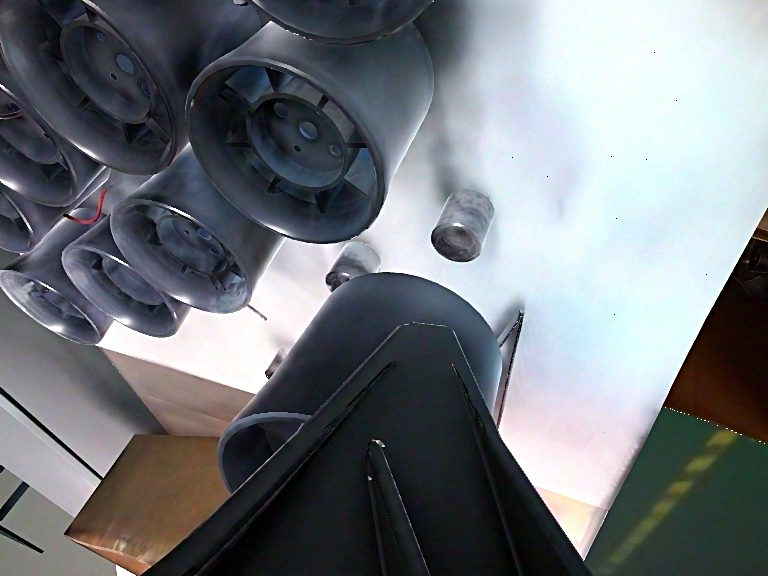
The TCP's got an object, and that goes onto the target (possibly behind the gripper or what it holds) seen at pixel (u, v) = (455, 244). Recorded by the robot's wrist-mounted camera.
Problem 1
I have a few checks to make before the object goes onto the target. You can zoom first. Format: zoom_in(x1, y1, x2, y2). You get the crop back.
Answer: zoom_in(240, 170, 620, 550)
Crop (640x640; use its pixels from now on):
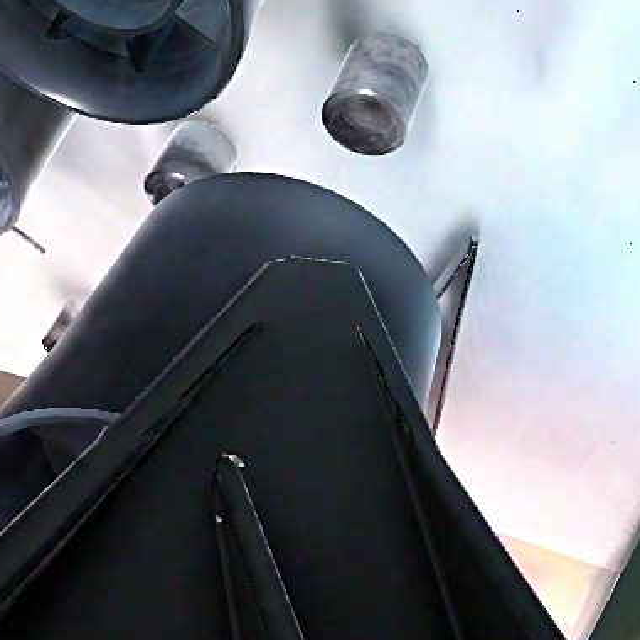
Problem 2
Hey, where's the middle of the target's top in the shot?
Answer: x=362, y=125
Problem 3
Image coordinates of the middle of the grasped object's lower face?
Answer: x=281, y=302
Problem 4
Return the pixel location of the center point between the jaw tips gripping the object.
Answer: x=182, y=387
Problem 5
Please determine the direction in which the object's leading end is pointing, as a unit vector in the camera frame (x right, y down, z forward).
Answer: [0.32, -0.58, 0.75]
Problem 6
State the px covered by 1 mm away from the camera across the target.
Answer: 3.5
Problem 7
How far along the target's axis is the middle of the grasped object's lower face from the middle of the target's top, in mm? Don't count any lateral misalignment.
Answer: 49 mm
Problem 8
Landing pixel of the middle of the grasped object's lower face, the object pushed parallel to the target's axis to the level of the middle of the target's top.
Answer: x=364, y=107
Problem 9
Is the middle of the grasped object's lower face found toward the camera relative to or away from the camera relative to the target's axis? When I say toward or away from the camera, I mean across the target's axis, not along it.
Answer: toward
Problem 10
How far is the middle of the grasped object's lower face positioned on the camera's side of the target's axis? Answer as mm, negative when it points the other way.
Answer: 5
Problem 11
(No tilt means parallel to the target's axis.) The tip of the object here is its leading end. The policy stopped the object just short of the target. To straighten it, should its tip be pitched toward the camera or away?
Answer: Its tip should be pitched toward the camera.
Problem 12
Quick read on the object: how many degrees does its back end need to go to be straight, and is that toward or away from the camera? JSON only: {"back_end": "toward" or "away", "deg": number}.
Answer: {"back_end": "away", "deg": 11}
